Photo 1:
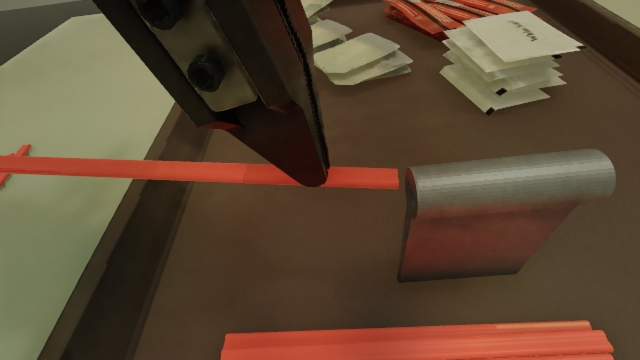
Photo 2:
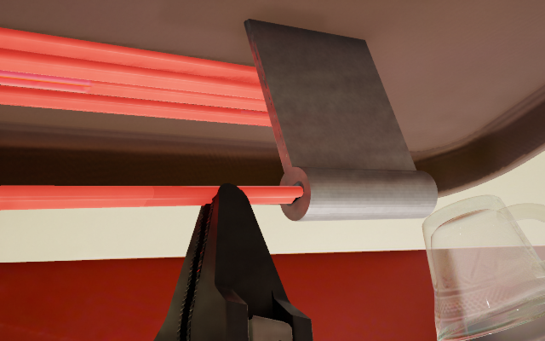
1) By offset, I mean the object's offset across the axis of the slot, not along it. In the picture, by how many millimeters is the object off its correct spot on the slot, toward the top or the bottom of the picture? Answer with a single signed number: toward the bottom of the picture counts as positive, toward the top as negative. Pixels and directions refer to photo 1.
-4.3 mm
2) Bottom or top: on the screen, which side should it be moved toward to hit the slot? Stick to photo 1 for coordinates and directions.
bottom
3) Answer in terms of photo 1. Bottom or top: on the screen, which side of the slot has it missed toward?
top
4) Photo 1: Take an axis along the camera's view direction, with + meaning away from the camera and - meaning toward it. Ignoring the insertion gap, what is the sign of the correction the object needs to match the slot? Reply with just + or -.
-
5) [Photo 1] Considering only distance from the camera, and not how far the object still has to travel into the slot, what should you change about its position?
Move it closer to the camera
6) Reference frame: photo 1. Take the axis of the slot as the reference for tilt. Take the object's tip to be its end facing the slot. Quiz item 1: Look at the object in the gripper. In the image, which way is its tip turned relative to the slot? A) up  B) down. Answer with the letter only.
B
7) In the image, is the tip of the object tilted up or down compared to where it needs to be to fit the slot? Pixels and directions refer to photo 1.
down
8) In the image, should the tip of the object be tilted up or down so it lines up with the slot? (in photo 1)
up
